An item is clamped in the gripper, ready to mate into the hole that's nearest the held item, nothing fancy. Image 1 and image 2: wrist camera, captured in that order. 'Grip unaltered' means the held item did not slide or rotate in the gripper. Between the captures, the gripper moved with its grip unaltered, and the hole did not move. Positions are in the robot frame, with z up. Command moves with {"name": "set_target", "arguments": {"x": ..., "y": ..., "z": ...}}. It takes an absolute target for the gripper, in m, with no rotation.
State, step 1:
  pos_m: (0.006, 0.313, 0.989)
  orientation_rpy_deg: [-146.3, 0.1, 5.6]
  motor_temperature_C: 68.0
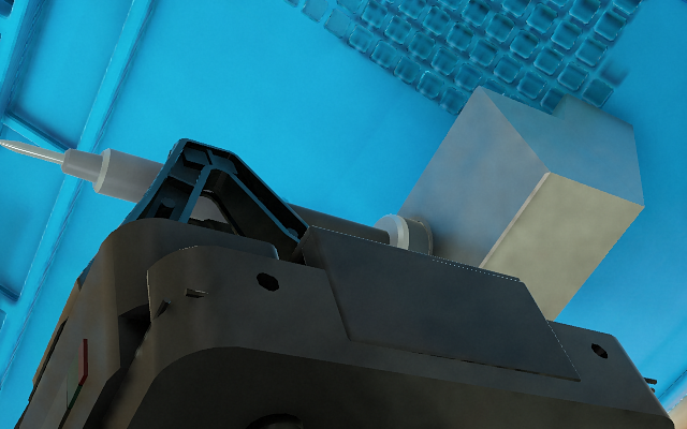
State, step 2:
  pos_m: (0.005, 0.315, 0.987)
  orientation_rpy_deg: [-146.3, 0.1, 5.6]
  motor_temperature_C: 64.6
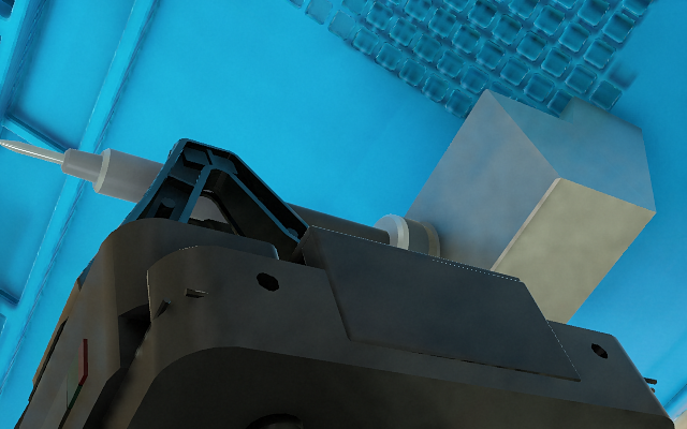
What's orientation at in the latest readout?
[-146.3, 0.1, 5.6]
